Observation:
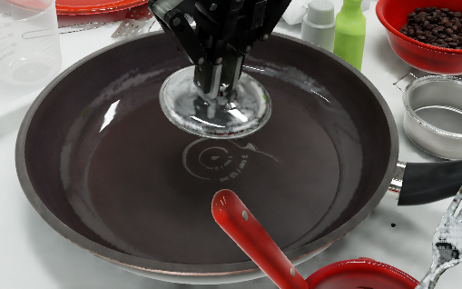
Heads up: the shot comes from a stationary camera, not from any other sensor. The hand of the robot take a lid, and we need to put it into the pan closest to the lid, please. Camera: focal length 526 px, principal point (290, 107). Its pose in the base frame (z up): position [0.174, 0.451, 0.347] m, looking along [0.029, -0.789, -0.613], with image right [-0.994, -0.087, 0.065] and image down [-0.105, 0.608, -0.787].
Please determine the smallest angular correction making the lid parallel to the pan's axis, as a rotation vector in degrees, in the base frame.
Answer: [2, 9, 0]
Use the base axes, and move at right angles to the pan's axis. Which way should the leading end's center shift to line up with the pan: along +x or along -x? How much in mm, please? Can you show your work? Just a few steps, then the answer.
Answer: Move right ≈ -0.3 mm, along [-0.98, -0.21, 0.00]
Move farther from the camera ≈ -4.6 mm, along [0.21, -0.98, 0.00]
x: -0.3 × -0.98 + -4.6 × 0.21 = -0.7 mm
So: -x, 0.7 mm
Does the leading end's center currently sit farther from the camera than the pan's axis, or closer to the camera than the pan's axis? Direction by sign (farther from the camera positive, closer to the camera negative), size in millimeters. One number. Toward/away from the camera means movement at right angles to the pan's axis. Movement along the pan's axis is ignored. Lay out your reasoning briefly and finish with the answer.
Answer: Leading end at (216, 100), pan at (216, 116)
Gap along the axis ≈ 12.9 mm
Pushed straight in, it lands at (216, 112)
Its miss has a component of 3.3 px farther from the camera
Scale that way ≈ 0.73 px/mm
Offset = 3.3 / 0.73 = 4.5 mm
So: +4.5
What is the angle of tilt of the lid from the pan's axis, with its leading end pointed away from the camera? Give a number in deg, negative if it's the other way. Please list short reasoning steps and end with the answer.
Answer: Leading end at (216, 100)
10 mm back along its center line: (217, 91)
If it were straight, that would be at (216, 91)
The difference has a component of 0.5 px closer to the camera
At about 0.71 px/mm, that's 0.5 / 0.71 = 0.7 mm
Its top leans asin(0.7 / 10) = 4° that way, so its leading end points farther from the camera
So: +4
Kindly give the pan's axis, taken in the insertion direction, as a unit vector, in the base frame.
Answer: [0.00, 0.00, -1.00]
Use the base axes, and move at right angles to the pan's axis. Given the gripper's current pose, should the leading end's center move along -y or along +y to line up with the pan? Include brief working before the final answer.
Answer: Move right ≈ -0.3 mm, along [-0.98, -0.21, 0.00]
Move farther from the camera ≈ -4.6 mm, along [0.21, -0.98, 0.00]
y: -0.3 × -0.21 + -4.6 × -0.98 = 4.6 mm
So: +y
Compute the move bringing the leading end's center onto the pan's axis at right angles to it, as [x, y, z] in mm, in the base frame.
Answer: [-0.7, 4.5, 0.0]
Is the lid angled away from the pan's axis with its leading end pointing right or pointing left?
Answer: left
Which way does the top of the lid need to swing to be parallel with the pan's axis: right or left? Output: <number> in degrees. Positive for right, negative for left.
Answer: -8
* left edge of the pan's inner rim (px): (30, 121)
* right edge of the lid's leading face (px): (271, 105)
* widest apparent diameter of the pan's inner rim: 365 px
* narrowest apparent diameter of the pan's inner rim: 235 px
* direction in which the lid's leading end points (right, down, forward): [-0.21, 0.74, 0.64]
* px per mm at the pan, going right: 1.2
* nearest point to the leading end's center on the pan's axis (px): (216, 104)
